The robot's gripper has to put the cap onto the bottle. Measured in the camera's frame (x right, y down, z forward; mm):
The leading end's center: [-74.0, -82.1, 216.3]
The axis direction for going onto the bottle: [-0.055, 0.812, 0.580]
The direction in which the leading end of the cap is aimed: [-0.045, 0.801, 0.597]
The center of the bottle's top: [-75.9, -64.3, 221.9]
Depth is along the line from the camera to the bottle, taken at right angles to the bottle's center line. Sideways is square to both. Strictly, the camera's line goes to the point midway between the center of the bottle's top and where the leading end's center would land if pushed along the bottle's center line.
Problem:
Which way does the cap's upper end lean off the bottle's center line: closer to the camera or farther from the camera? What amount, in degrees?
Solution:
closer, 1 deg
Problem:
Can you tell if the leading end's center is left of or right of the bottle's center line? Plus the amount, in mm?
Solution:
right, 2.6 mm
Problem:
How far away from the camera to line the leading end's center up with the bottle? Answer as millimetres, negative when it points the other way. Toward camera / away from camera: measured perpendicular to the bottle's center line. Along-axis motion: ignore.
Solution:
-5.3
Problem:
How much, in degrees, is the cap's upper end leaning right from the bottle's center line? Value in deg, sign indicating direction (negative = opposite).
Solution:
-1
